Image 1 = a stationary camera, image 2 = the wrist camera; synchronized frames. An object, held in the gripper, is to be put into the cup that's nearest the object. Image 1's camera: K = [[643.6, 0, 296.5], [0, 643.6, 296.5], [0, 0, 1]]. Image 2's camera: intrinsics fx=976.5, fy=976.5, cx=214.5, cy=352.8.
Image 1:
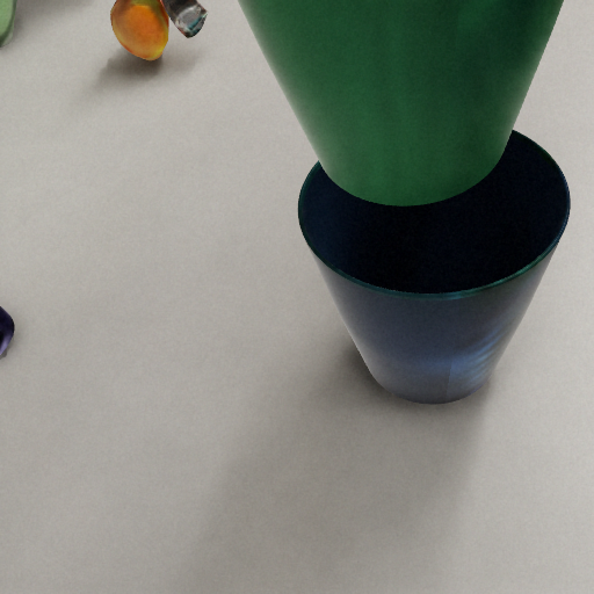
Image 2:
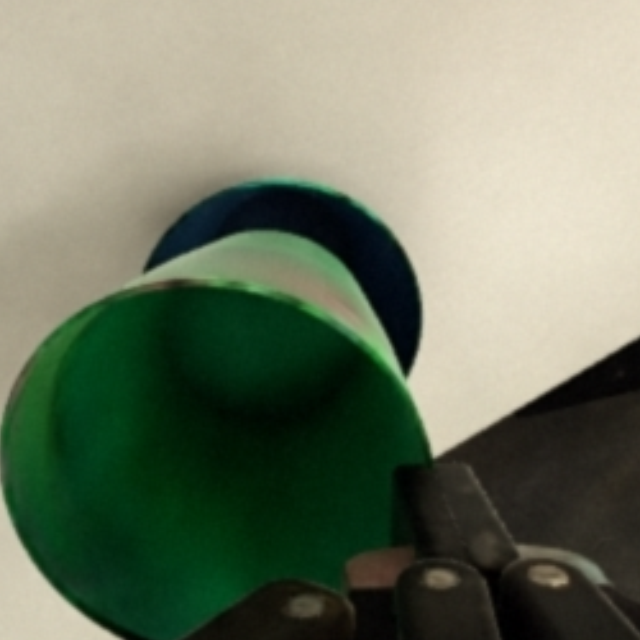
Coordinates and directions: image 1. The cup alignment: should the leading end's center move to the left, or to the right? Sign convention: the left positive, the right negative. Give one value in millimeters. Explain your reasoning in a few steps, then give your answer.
Leading end at [409, 133], cup at [428, 193]
Gap along the axis ≈ 20.9 mm
Pushed straight in, it lands at [410, 191]
Its miss has a component of 18.3 px to the left
Scale that way ≈ 3.4 px/mm
Offset = 18.3 / 3.4 = 5.4 mm
Answer: -5.4
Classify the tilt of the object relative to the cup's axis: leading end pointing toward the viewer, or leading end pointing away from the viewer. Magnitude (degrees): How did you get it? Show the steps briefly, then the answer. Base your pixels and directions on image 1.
If it were straight, the object would be seen about 53° from end-on
It's seen about 46° from end-on
Its rear end leans 53 - 46 = 7° toward the viewer, so its leading end points away from the viewer
Answer: 7 degrees away
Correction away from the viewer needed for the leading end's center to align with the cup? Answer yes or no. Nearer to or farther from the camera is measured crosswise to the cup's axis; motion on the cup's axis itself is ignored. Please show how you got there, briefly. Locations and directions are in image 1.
Image 1: leading end at [409, 133], cup at [428, 193]
Image 2: leading end at [266, 329], cup at [277, 324]
Let g be the gap along the axis, d the offset away from image 1's camera, and s the offset to the right in image 1
s ≈ -5.4 mm
In image 1 it looks 16.5 mm out along the axis: 0.74 g + 0.67 d + 0.01 s = 16.5
In image 2 it looks 1.5 mm out along the axis: 0.29 g - 0.67 d + 0.68 s = 1.5
Solving: g = 21.1 mm, d = 1.4 mm
Answer: No
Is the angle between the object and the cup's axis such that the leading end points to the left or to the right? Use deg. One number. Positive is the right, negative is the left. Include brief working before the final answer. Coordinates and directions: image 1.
Leading end at [409, 133]
30 mm back along its center line: [405, 40]
If it were straight, that would be at [407, 31]
The difference has a component of 1.6 px to the left
At about 4.25 px/mm, that's 1.6 / 4.25 = 0.4 mm
Its rear end leans asin(0.4 / 30) = 1° that way, so its leading end points to the right
Answer: 1
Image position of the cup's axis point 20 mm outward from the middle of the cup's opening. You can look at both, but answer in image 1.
[429, 138]
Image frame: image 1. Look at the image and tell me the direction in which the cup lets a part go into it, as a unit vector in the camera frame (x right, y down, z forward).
[0.15, 0.63, 0.76]
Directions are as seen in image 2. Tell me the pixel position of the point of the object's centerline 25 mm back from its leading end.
[253, 369]
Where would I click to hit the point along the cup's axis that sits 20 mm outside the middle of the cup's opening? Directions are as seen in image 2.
[276, 347]
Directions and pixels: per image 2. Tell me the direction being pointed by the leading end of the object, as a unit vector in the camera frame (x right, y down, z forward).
[0.16, -0.38, 0.91]
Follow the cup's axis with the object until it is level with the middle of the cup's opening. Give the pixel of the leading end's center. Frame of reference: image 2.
[267, 307]
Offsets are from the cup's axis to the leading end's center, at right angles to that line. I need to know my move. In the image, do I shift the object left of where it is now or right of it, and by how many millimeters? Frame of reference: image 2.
Right of it, 2.8 mm
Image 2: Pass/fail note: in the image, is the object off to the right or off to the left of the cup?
Off to the left
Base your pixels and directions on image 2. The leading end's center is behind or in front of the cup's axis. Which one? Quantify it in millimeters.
4.8 mm in front
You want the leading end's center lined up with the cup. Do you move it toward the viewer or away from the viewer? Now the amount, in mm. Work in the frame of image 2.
4.8 mm away
